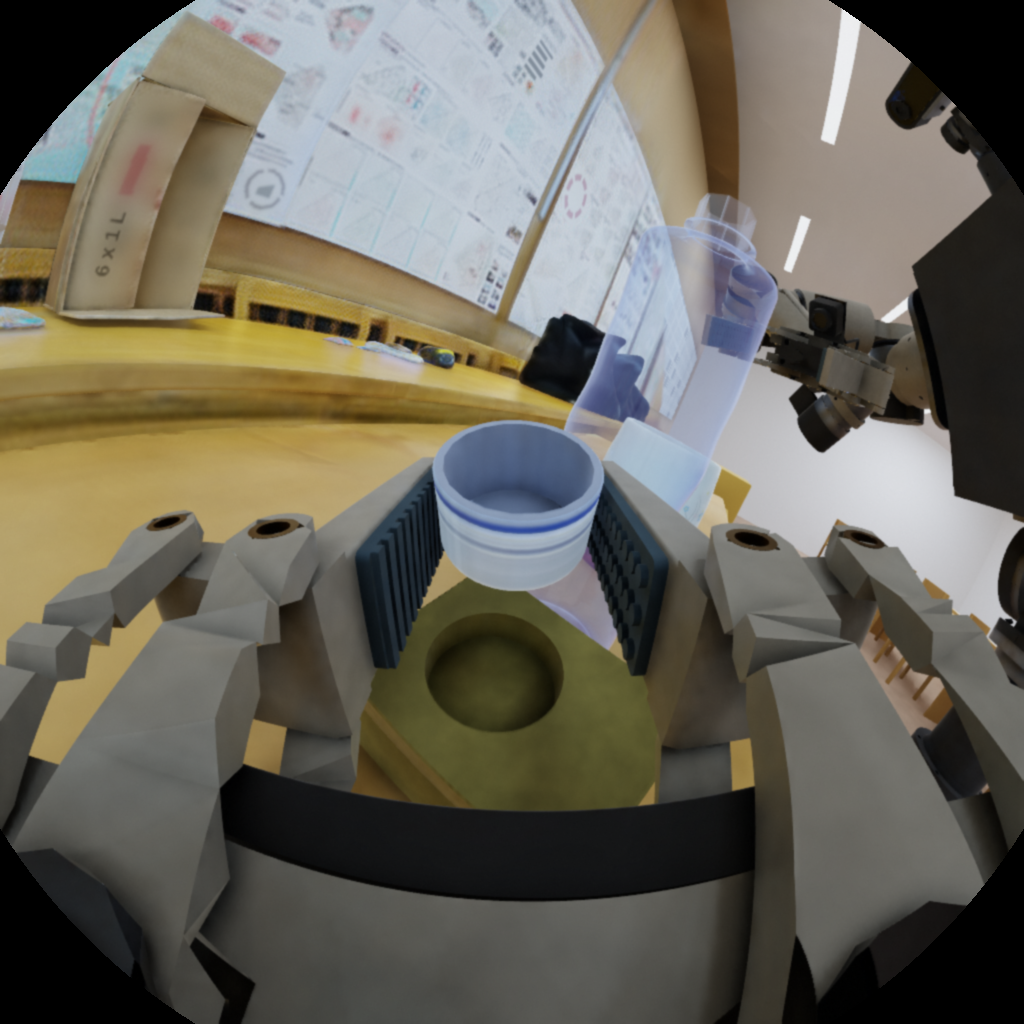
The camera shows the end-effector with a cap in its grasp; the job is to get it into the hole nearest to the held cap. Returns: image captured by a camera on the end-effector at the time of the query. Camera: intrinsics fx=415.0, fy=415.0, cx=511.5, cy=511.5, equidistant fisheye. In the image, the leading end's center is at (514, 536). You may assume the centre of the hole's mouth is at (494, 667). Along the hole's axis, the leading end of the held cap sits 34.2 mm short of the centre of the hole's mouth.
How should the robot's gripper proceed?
Swing the cap's tail end 3° to the right and 4° further from the camera, pivoting on its leading end. Move the cap 15.0 mm nearer to the camera. Then push it straight in.
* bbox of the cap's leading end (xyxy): [442, 490, 584, 594]
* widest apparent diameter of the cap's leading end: 143 px
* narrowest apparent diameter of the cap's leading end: 103 px
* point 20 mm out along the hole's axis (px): (501, 625)
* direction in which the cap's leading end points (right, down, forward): [-0.04, 0.74, 0.68]
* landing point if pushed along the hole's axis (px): (500, 623)
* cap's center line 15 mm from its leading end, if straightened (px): (522, 482)
